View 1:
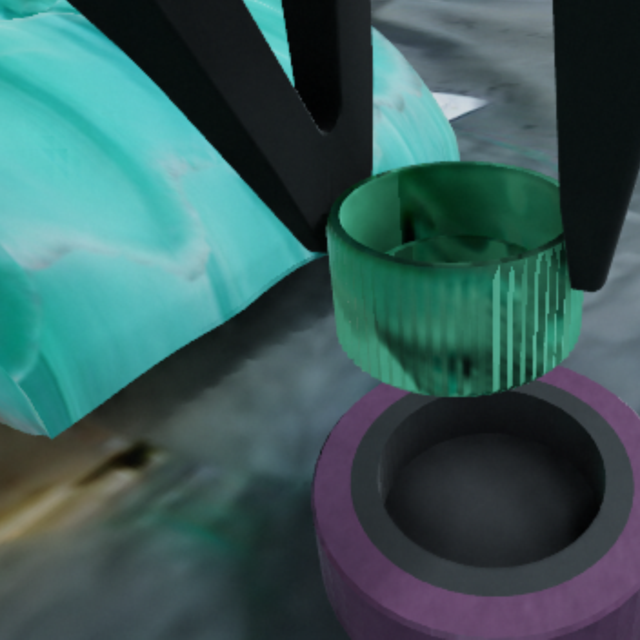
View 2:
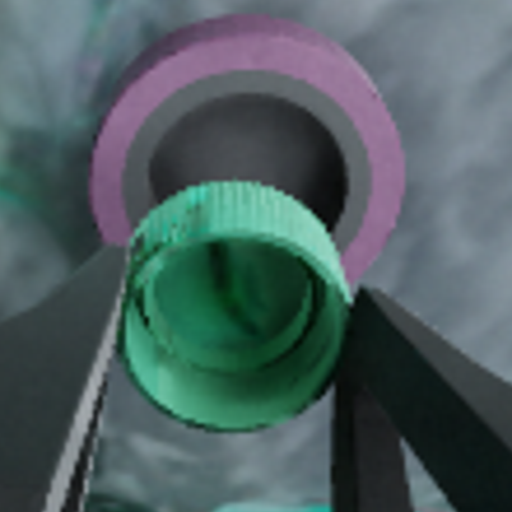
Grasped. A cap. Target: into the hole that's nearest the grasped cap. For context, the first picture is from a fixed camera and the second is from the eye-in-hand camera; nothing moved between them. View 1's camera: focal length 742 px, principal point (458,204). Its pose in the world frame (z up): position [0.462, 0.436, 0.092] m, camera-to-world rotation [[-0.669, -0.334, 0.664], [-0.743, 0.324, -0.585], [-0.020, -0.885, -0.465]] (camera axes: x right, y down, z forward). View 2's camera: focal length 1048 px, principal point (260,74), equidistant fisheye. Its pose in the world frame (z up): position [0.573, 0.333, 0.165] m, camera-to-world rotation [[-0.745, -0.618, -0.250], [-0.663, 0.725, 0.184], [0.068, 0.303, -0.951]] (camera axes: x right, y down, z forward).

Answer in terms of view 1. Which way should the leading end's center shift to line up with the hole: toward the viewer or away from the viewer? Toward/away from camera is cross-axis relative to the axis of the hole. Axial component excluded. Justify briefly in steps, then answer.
View 1: leading end at (458,323), hole at (490,466)
View 2: leading end at (229,280), hole at (247,188)
Let g be the gap along the axis, d the offset away from view 1's camera, and s the offset to the right in view 1
s ≈ -4.3 mm
In view 1 it looks 17.6 mm out along the axis: 0.68 g + 0.73 d + 0.02 s = 17.6
In view 2 it looks 12.7 mm out along the axis: 0.41 g - 0.91 d + 0.02 s = 12.7
Solving: g = 27.7 mm, d = -1.6 mm
Answer: away
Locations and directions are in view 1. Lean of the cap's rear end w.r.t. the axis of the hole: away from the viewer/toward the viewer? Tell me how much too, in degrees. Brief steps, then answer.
If it were straight, the cap would be seen about 53° from end-on
It's seen about 56° from end-on
Its rear end leans 56 - 53 = 3° away from the viewer, so its leading end points toward the viewer
Answer: away, 3°
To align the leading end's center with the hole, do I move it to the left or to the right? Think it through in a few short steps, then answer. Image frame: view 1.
Leading end at (458,323), hole at (490,466)
Gap along the axis ≈ 27.8 mm
Pushed straight in, it lands at (462,474)
Its miss has a component of 28.6 px to the left
Scale that way ≈ 6.69 px/mm
Offset = 28.6 / 6.69 = 4.3 mm
Answer: right
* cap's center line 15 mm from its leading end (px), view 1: (456,220)
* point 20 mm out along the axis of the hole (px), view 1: (491,362)
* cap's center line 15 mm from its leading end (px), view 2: (234,329)
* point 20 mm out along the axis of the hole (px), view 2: (254,242)
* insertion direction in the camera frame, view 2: [-0.07, -0.30, 0.95]
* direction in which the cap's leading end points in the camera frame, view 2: [-0.06, -0.25, 0.97]
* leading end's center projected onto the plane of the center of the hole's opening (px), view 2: (223,200)
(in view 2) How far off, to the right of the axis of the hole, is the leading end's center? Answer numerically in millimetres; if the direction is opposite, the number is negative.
-4.3
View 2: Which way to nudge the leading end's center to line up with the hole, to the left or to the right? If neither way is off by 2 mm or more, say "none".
right
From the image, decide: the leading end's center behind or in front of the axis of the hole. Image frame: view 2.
behind
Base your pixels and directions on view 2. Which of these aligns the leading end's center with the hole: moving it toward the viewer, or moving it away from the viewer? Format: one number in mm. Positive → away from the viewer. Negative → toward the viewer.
-1.6
